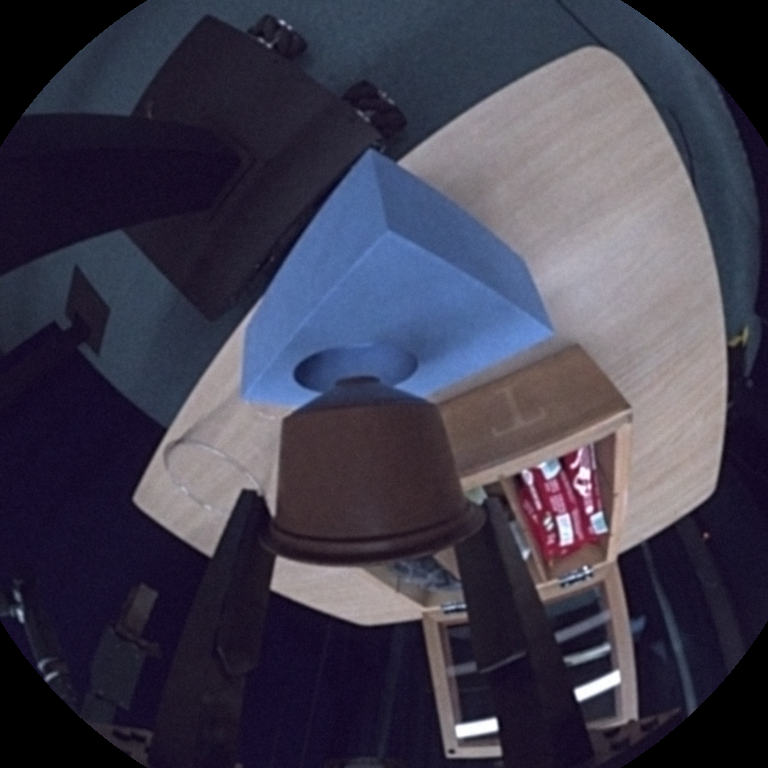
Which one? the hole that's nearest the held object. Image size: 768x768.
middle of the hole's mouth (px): (356, 373)
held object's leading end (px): (357, 380)
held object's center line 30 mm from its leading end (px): (369, 502)
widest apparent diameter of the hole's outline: 126 px
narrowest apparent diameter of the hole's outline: 50 px
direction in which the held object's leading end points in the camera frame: [-0.10, -0.98, 0.16]
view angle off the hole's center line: 67 deg
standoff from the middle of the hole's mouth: 14.5 mm
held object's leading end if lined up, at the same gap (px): (359, 413)
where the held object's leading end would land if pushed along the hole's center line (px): (352, 329)
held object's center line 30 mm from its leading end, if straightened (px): (371, 504)
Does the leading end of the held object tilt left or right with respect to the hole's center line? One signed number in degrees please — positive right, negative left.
0
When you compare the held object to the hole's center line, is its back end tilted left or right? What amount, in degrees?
0 deg
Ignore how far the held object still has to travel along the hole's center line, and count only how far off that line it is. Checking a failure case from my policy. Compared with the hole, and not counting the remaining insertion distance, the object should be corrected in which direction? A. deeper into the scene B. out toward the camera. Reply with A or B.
A
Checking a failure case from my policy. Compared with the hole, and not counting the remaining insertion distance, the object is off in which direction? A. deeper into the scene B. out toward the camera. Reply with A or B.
B
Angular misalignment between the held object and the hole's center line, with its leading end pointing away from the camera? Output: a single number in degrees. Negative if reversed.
-11
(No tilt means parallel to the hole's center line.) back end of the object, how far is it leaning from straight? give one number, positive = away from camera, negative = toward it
+11°
